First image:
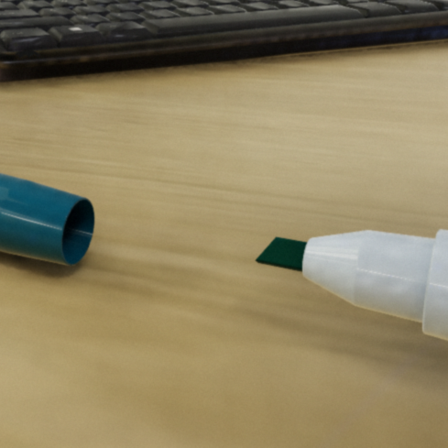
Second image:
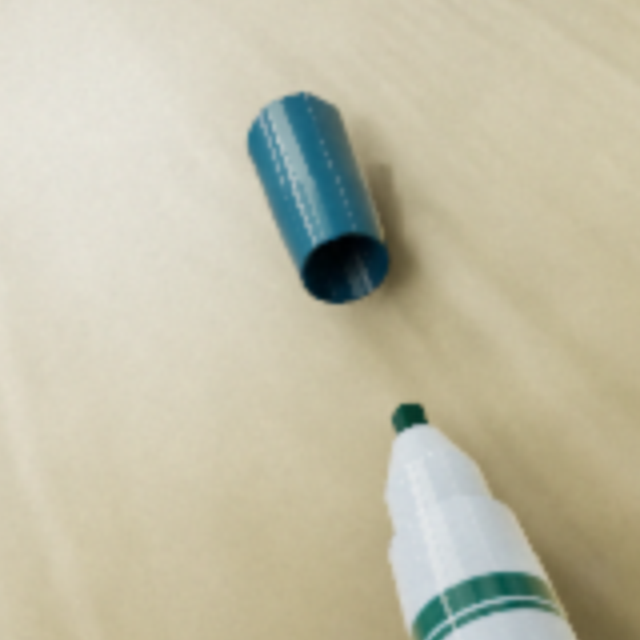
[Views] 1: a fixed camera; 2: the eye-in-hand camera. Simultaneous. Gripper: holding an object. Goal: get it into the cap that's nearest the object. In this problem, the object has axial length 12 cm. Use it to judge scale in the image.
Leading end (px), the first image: (258, 253)
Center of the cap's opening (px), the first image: (78, 231)
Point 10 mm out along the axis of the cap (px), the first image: (125, 243)
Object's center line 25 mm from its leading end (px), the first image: (433, 287)
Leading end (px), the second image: (401, 408)
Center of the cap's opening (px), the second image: (345, 269)
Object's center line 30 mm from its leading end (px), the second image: (464, 580)
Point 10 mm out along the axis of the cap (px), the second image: (362, 312)
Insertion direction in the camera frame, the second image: [-0.36, -0.52, 0.77]
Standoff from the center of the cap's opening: 34 mm
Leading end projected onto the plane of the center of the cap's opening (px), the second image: (339, 249)
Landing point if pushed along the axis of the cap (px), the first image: (80, 211)

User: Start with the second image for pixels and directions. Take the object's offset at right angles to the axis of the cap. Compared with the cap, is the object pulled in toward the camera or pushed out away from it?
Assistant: Pulled in

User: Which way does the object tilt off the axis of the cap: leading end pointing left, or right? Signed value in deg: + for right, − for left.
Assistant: 1

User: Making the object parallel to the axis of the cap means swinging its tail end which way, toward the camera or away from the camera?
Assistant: Away

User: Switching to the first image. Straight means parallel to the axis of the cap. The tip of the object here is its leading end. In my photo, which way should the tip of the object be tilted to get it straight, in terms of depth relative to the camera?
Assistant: Toward the camera

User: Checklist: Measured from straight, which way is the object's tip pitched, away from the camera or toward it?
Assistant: The tip is pitched 2° away from the camera.
